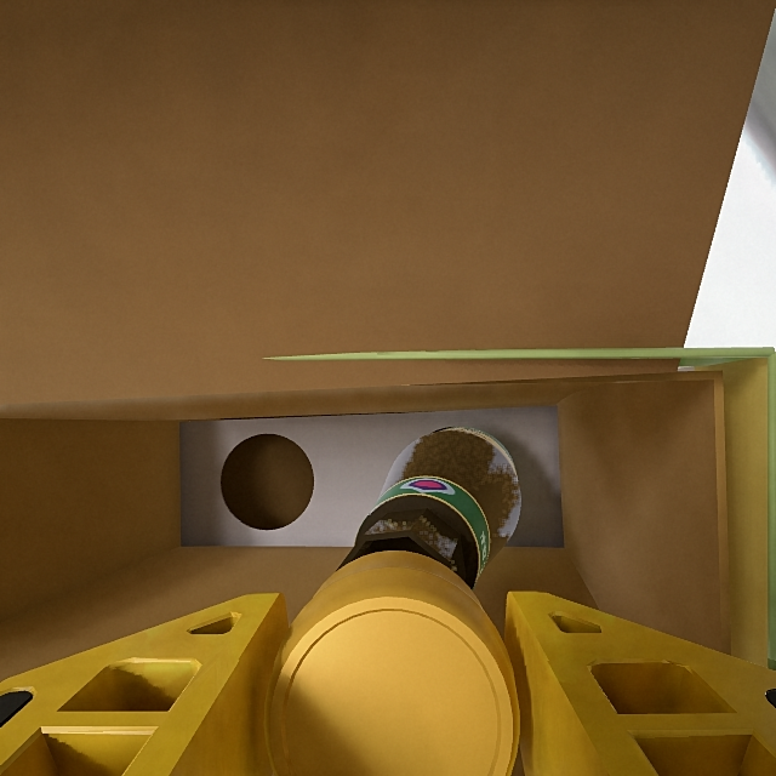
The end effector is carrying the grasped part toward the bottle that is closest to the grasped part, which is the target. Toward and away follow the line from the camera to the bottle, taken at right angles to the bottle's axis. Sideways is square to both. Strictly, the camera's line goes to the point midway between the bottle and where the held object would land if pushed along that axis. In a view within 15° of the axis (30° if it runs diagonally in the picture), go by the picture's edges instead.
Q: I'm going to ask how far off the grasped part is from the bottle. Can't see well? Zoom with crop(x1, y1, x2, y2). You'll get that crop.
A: crop(160, 366, 570, 776)
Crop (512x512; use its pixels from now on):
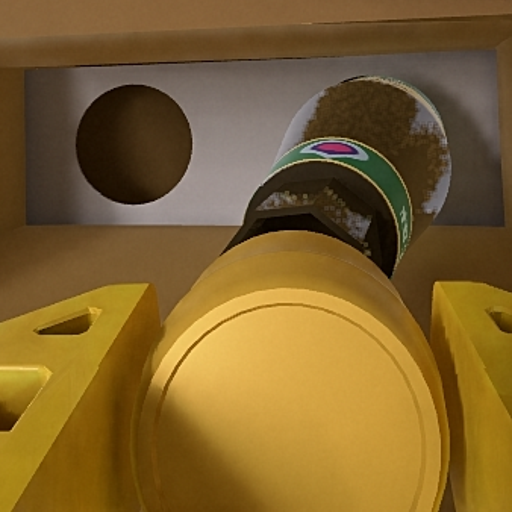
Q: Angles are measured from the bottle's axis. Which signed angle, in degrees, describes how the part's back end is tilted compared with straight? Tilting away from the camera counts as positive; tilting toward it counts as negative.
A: -10°
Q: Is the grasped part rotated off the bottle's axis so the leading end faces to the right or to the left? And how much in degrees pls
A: 5° left
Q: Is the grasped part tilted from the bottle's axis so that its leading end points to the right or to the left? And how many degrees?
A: 5° left
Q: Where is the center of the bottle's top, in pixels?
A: (292, 282)
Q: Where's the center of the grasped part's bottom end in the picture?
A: (293, 351)
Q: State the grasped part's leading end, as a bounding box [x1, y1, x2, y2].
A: [175, 229, 412, 480]
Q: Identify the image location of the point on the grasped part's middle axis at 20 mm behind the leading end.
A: (291, 398)
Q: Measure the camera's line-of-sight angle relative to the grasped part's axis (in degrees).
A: 14
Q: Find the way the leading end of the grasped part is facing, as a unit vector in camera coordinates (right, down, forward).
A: [0.03, 0.16, 0.99]
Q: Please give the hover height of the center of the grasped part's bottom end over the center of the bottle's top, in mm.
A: 25.3
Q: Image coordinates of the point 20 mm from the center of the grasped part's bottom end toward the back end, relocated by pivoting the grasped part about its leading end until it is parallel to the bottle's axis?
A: (262, 418)
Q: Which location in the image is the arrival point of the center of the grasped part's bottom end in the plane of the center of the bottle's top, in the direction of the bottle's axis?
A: (319, 295)
